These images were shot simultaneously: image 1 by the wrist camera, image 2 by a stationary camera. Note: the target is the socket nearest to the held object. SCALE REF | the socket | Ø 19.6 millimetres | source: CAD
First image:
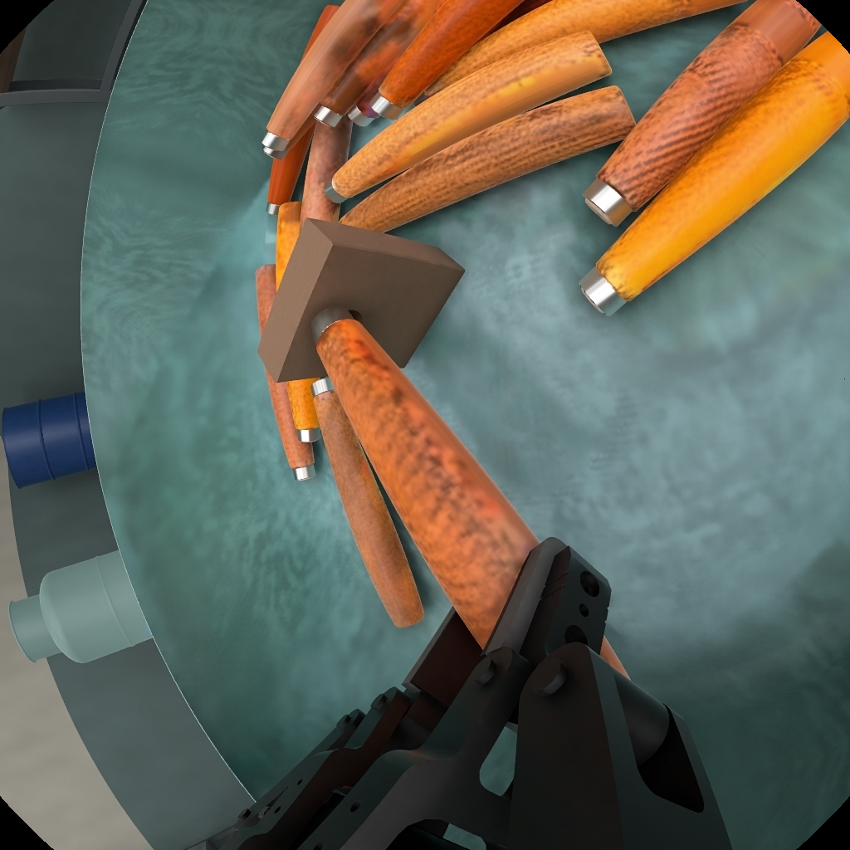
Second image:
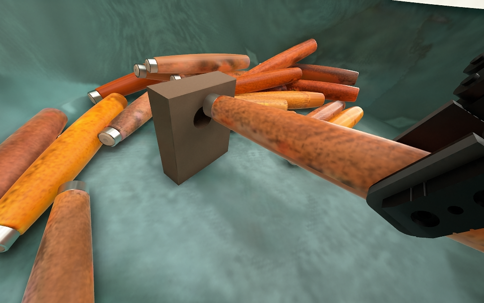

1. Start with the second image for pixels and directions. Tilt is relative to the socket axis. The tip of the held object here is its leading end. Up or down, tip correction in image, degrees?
Up 5°
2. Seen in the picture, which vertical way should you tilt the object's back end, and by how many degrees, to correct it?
Down, 5°
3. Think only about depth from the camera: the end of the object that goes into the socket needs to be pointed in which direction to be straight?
Toward the camera
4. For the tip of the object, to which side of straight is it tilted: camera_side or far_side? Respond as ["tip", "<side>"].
["tip", "far_side"]
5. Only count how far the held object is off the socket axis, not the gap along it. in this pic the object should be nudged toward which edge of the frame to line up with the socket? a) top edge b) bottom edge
b
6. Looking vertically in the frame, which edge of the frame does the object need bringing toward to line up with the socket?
The bottom edge
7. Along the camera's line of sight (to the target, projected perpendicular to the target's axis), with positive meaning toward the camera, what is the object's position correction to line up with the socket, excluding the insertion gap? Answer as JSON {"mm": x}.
{"mm": -2}
